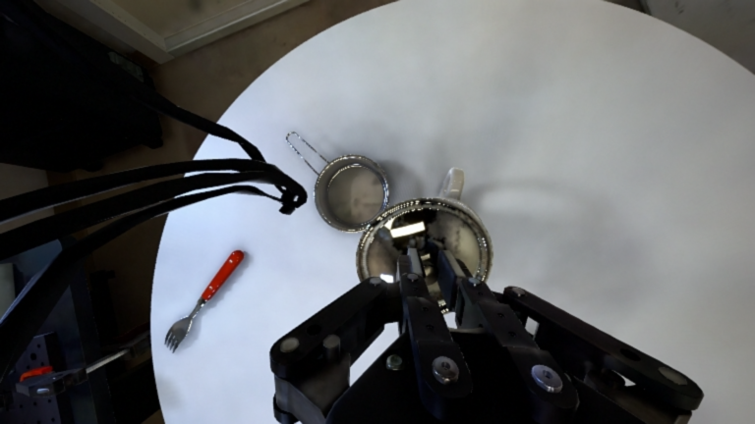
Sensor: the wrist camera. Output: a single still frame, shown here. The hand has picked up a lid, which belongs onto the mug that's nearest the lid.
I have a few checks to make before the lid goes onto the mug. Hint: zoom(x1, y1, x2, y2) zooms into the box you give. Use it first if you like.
zoom(300, 130, 520, 350)
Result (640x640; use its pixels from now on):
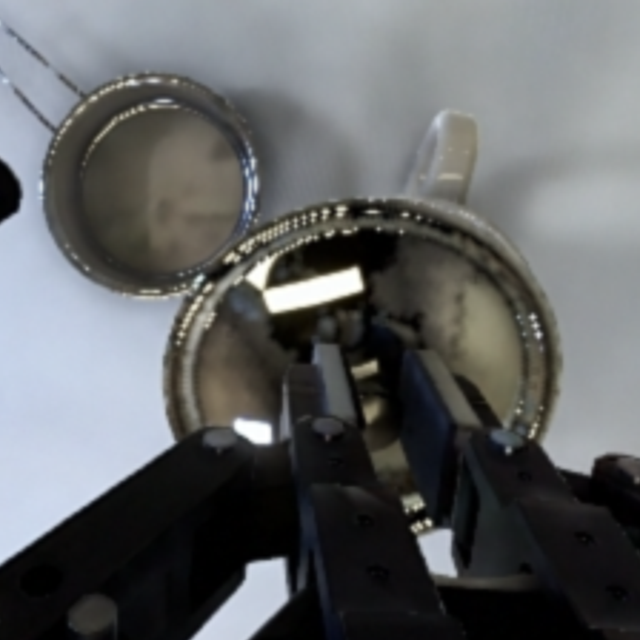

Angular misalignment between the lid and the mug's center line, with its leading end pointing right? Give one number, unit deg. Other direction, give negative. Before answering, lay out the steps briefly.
Leading end at [357, 382]
10 mm back along its center line: [363, 403]
If it were straight, that would be at [359, 389]
The difference has a component of 4.4 px right
At about 4.29 px/mm, that's 4.4 / 4.29 = 1.0 mm
Its back end leans asin(1.0 / 10) = 6° that way, so its leading end points left
So: -6

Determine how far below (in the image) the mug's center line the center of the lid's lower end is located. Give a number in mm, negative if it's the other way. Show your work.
Leading end at [357, 382], mug at [408, 323]
Gap along the axis ≈ 49.0 mm
Pushed straight on, it lands at [350, 354]
Its miss has a component of 32.4 px toward the bottom of the picture
Scale that way ≈ 3.14 px/mm
Offset = 32.4 / 3.14 = 10.3 mm
So: 10.3

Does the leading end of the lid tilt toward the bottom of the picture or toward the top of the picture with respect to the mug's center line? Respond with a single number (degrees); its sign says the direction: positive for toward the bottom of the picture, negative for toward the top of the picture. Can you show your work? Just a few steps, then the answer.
Leading end at [357, 382]
10 mm back along its center line: [363, 403]
If it were straight, that would be at [359, 389]
The difference has a component of 14.3 px toward the bottom of the picture
At about 4.22 px/mm, that's 14.3 / 4.22 = 3.4 mm
Its back end leans asin(3.4 / 10) = 20° that way, so its leading end points toward the top of the picture
So: -20

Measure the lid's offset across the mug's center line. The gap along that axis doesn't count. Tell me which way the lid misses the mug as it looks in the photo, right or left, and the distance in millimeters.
Left, 18.3 millimeters

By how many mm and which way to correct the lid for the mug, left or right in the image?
18.3 mm right

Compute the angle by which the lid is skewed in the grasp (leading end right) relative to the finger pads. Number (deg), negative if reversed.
-1
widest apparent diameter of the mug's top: 267 px
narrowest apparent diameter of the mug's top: 255 px
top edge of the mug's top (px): [408, 194]
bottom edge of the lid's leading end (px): [349, 520]
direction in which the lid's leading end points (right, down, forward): [0.03, -0.32, 0.95]
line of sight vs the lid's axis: 31°
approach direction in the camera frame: [0.14, 0.02, 0.99]
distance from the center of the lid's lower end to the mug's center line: 21.0 mm
